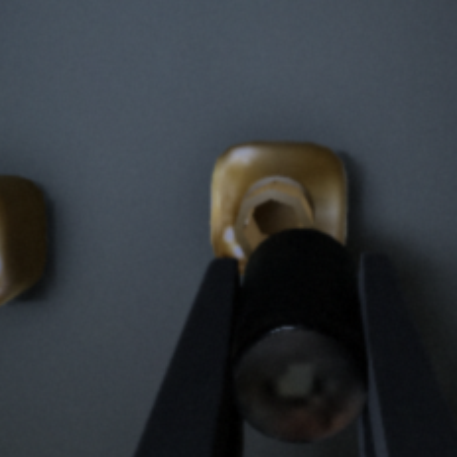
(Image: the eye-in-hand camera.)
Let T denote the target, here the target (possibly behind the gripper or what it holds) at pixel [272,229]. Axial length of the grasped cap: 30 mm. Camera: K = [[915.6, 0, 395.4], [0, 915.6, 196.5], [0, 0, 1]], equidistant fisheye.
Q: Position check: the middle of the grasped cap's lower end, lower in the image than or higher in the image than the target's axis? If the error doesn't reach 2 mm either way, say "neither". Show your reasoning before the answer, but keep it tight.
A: Leading end at (300, 279), target at (272, 229)
Gap along the axis ≈ 10.7 mm
Pushed straight on, it lands at (301, 267)
Its miss has a component of 38.9 px toward the bottom of the picture
Scale that way ≈ 6.69 px/mm
Offset = 38.9 / 6.69 = 5.8 mm
Answer: Lower
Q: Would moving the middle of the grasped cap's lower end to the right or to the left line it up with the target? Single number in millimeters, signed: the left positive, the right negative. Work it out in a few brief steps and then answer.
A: Leading end at (300, 279), target at (272, 229)
Gap along the axis ≈ 10.7 mm
Pushed straight on, it lands at (301, 267)
Its miss has a component of 28.1 px to the right
Scale that way ≈ 6.73 px/mm
Offset = 28.1 / 6.73 = 4.2 mm
Answer: 4.2
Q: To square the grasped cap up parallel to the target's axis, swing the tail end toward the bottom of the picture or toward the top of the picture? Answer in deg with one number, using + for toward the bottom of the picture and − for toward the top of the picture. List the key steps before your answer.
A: Leading end at (300, 279)
20 mm back along its center line: (300, 346)
If it were straight, that would be at (300, 306)
The difference has a component of 41.0 px toward the bottom of the picture
At about 8.38 px/mm, that's 41.0 / 8.38 = 4.9 mm
Its tail end leans asin(4.9 / 20) = 14° that way, so its leading end points toward the top of the picture
Answer: -14
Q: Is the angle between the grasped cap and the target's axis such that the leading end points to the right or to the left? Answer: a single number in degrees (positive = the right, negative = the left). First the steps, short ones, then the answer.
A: Leading end at (300, 279)
20 mm back along its center line: (300, 346)
If it were straight, that would be at (300, 306)
The difference has a component of 0.9 px to the left
At about 8.59 px/mm, that's 0.9 / 8.59 = 0.1 mm
Its tail end leans asin(0.1 / 20) = 0° that way
Answer: 0
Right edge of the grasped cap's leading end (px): (358, 278)
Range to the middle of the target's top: 13.6 cm
